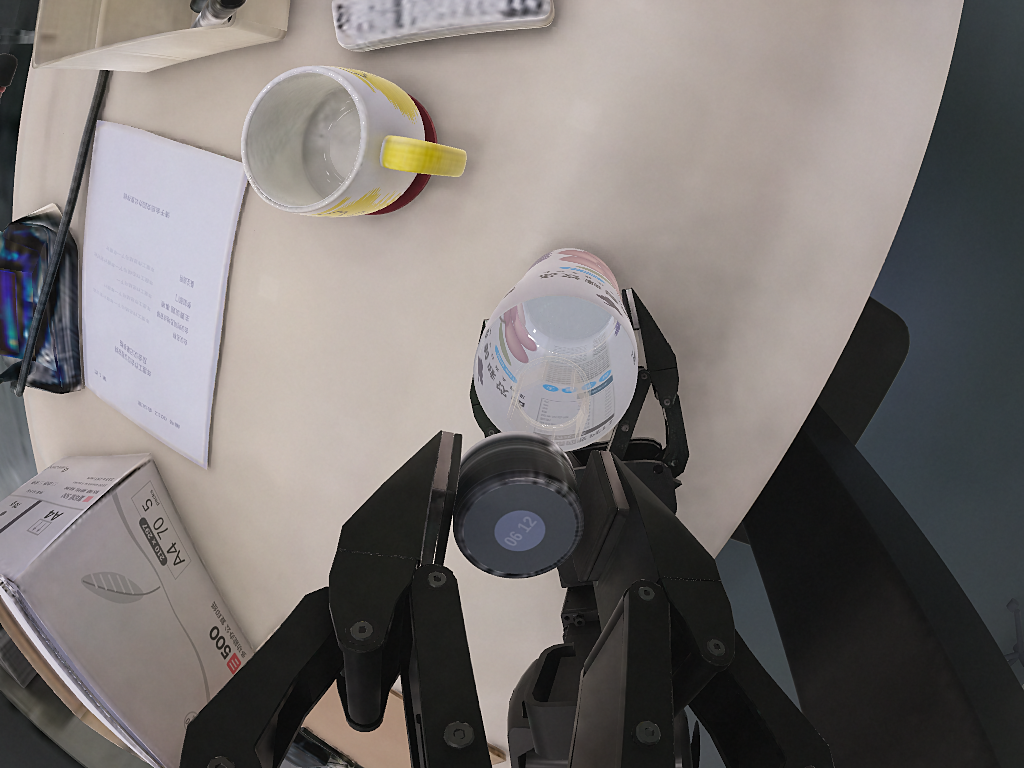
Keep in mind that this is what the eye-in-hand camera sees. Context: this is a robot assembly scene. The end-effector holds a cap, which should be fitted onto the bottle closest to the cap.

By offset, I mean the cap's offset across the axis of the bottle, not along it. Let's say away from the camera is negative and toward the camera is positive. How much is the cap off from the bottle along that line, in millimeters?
-4 mm
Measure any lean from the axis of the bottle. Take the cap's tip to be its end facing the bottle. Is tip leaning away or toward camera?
away
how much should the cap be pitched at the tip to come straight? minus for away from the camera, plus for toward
+5°
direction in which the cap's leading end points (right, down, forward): [-0.07, -0.33, 0.94]
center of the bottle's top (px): (547, 416)
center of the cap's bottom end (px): (513, 486)
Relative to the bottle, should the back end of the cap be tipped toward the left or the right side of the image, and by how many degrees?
Toward the left side, 12 degrees
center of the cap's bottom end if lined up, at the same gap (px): (534, 478)
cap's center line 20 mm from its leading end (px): (520, 531)
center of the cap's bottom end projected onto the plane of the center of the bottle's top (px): (530, 423)
